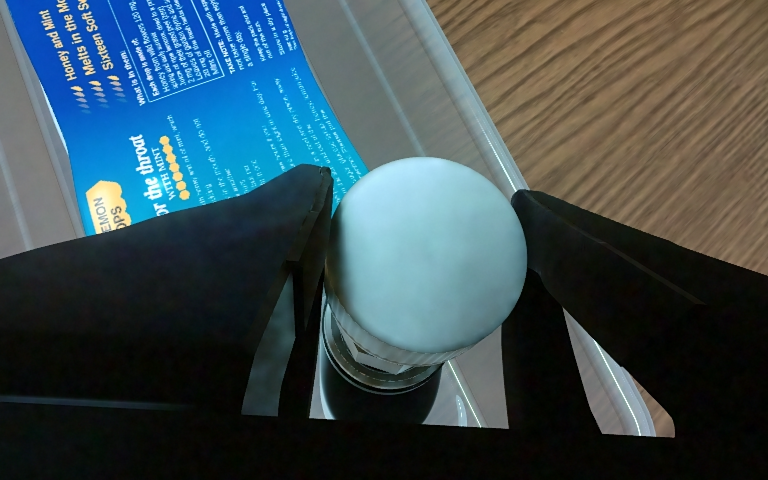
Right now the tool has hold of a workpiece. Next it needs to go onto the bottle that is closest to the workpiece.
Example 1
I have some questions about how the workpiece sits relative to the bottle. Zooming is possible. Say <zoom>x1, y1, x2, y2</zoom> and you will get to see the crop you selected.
<zoom>200, 110, 530, 440</zoom>
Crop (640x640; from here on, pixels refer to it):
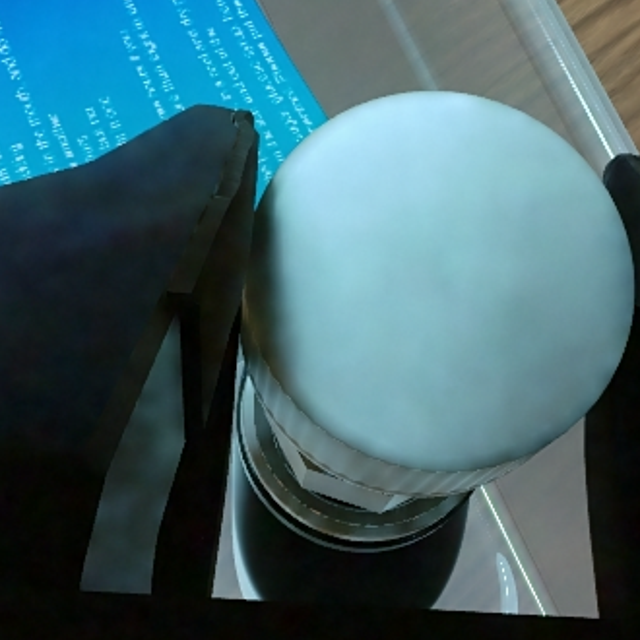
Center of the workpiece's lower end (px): [415, 319]
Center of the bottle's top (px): [382, 381]
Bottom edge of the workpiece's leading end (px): [417, 497]
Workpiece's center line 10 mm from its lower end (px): [432, 289]
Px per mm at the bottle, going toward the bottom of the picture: 9.2
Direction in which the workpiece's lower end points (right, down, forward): [-0.08, 0.28, 0.96]
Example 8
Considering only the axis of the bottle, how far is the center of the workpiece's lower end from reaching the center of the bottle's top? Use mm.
Can't tell exactly from nearly end-on: roughly 20 to 34 mm. A look from the side would help.
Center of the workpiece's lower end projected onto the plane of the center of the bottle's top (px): [380, 396]
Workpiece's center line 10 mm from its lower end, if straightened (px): [432, 283]
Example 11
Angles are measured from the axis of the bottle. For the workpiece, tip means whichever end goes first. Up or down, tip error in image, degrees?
Up 3°
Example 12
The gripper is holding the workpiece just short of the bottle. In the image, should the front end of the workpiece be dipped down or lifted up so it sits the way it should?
down
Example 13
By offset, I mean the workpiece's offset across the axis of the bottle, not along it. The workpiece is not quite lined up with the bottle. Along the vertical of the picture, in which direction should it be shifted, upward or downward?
Upward
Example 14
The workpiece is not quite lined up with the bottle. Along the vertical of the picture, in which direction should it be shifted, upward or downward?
Upward
